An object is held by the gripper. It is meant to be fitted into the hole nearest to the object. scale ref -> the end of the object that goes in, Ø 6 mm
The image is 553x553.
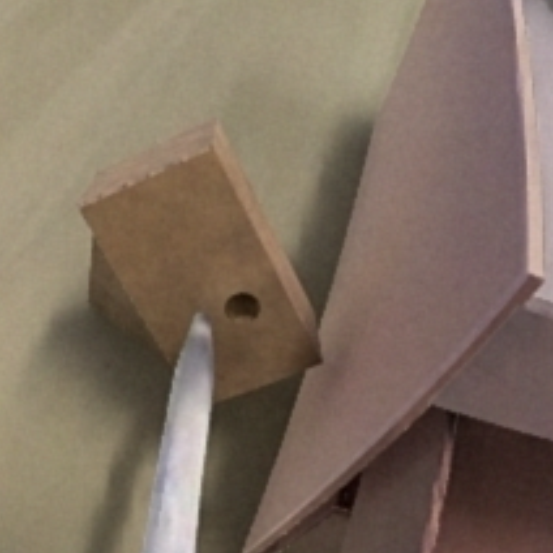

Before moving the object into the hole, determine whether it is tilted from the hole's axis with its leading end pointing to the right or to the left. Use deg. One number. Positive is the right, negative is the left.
1

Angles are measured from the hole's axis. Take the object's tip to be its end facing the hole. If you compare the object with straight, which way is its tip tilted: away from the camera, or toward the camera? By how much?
Toward the camera, 7 degrees

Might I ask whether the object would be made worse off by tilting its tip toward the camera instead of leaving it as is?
Yes

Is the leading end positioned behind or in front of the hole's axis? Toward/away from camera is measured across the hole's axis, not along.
behind

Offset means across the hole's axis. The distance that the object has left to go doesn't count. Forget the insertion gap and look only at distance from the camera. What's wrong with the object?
Too far from the camera.

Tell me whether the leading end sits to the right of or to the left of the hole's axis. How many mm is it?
7.3 mm left
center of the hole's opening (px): [242, 308]
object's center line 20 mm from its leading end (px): [192, 394]
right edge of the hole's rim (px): [260, 309]
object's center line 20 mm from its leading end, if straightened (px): [194, 383]
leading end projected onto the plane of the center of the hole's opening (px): [202, 316]
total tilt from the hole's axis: 7°
